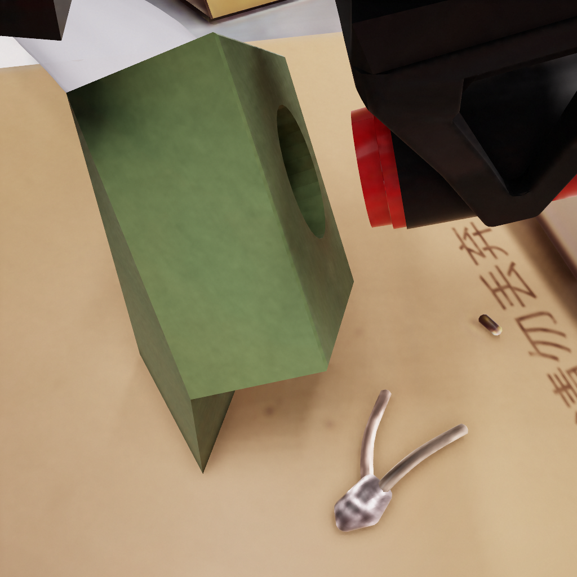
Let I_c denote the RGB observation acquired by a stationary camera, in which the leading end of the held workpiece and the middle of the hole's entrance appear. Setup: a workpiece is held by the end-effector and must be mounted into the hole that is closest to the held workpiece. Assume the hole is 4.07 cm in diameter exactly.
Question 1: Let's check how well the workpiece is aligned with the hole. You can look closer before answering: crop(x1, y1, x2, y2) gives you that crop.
crop(210, 0, 570, 360)
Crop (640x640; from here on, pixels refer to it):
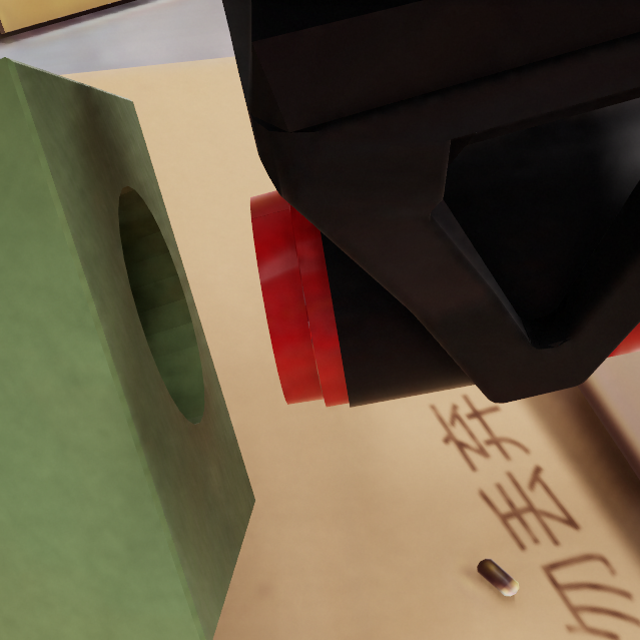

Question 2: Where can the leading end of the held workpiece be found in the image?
(270, 302)

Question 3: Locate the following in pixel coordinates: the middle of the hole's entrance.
(165, 307)

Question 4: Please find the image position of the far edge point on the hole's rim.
(186, 301)

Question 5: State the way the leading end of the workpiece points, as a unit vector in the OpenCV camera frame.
[-0.96, 0.16, 0.22]

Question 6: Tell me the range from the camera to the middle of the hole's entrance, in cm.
17.1 cm

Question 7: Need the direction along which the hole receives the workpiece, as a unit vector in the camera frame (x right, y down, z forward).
[-0.93, 0.24, 0.28]

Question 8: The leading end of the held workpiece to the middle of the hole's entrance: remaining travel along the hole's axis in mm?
16.6 mm

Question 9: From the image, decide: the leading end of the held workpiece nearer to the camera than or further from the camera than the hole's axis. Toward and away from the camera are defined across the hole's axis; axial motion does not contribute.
Further

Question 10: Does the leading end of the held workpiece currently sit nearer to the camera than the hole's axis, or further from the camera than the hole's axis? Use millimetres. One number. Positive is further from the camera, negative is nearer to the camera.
4.6

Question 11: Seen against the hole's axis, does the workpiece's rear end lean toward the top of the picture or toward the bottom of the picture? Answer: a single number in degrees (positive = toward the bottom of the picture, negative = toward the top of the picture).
6

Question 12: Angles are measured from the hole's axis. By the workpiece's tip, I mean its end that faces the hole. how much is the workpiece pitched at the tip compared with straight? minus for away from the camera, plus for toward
+3°

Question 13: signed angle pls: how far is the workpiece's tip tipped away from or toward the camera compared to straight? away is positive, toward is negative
-3°

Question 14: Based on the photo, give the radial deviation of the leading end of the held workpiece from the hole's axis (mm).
6.4 mm
